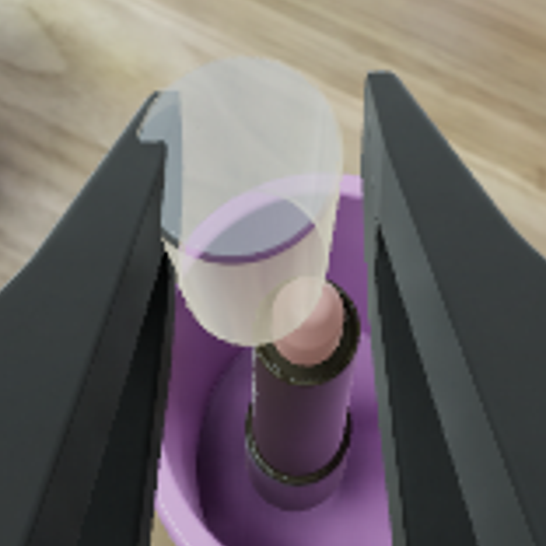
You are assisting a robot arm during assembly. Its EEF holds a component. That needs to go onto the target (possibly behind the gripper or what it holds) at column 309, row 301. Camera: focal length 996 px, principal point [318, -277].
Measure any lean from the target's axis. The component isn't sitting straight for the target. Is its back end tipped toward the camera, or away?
Toward

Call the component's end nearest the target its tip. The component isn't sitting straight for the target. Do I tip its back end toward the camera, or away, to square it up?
Away

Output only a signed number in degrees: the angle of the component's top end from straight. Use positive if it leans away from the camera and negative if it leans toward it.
-13

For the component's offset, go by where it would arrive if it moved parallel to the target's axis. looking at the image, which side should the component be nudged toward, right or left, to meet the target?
right

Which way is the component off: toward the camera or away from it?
Away from the camera, 2 mm.

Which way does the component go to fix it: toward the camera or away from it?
Toward the camera, 2 mm.

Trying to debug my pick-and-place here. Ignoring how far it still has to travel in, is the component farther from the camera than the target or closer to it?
Farther
